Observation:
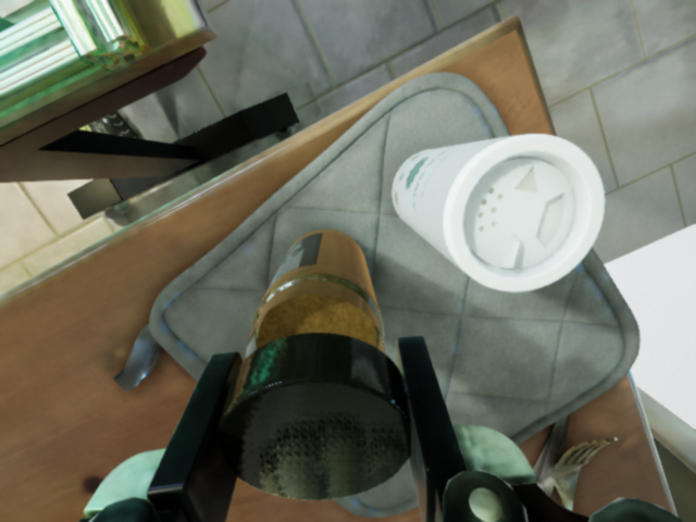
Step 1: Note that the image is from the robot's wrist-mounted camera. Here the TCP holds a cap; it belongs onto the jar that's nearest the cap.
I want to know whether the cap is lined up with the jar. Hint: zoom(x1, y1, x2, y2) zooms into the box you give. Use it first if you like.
zoom(190, 182, 530, 522)
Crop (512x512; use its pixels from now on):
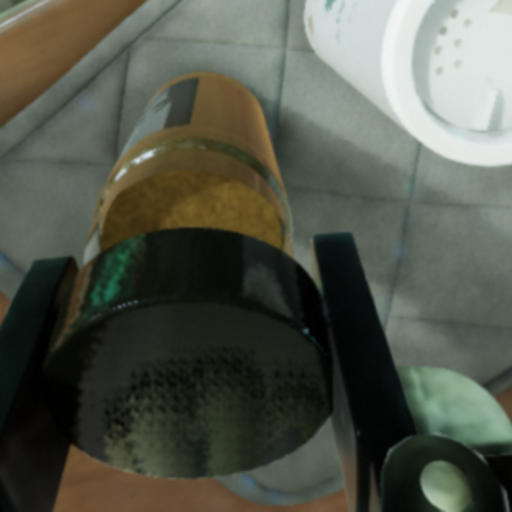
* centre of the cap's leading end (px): [194, 325]
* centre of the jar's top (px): [192, 244]
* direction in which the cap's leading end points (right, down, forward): [-0.04, -0.50, 0.87]
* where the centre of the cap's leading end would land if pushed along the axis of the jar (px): [199, 257]
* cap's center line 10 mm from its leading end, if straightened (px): [191, 368]
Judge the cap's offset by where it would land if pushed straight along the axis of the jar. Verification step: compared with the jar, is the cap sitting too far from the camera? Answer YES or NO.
YES
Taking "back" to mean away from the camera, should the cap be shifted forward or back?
forward
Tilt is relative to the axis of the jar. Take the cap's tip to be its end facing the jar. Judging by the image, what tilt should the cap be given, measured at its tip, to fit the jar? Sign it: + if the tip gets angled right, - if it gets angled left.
2°
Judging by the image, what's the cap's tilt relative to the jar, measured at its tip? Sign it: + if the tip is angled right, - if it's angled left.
-2°
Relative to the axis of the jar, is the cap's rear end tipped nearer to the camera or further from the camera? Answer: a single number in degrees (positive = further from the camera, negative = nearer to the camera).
14
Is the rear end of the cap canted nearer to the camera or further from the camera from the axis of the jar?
further
